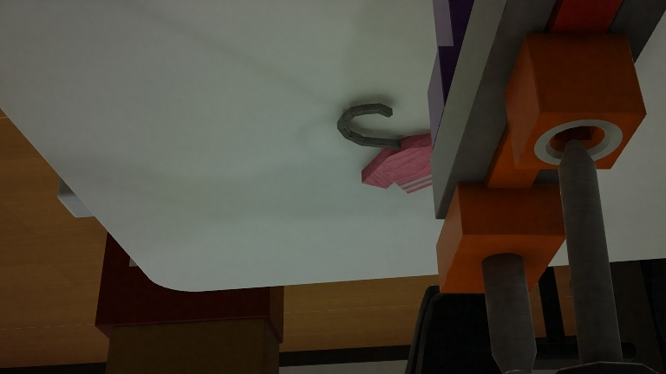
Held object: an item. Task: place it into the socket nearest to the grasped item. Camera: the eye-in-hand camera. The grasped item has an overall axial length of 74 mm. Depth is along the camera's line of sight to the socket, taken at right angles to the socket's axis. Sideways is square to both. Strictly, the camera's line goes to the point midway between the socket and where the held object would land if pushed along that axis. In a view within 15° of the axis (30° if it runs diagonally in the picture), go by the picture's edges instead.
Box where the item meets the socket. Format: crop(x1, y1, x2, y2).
crop(406, 70, 666, 330)
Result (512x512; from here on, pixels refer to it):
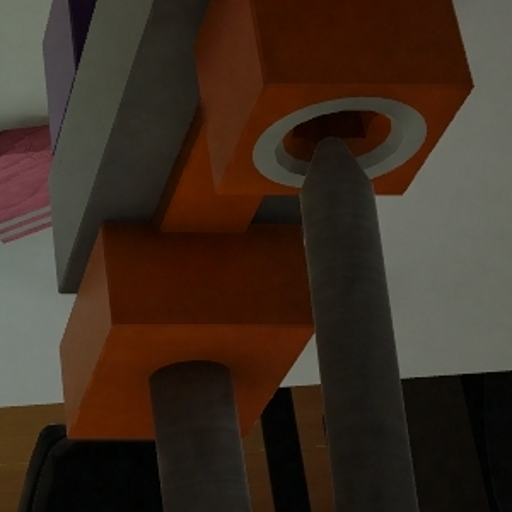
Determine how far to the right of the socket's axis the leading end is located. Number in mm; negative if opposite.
-0.6
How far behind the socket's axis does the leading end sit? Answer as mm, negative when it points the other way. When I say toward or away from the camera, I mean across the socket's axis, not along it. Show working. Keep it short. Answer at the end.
Leading end at (330, 141), socket at (338, 144)
Gap along the axis ≈ 2.7 mm
Pushed straight in, it lands at (324, 114)
Its miss has a component of 32.1 px toward the viewer
Scale that way ≈ 5.95 px/mm
Offset = 32.1 / 5.95 = 5.4 mm
=> -5.4
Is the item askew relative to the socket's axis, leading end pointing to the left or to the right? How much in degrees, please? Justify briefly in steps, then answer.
Leading end at (330, 141)
30 mm back along its center line: (372, 474)
If it were straight, that would be at (395, 473)
The difference has a component of 22.9 px to the left
At about 13.75 px/mm, that's 22.9 / 13.75 = 1.7 mm
Its rear end leans asin(1.7 / 30) = 3° that way, so its leading end points to the right
=> right, 3°
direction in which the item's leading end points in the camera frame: [0.04, -0.87, 0.49]
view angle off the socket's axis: 59°
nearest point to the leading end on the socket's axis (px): (343, 171)
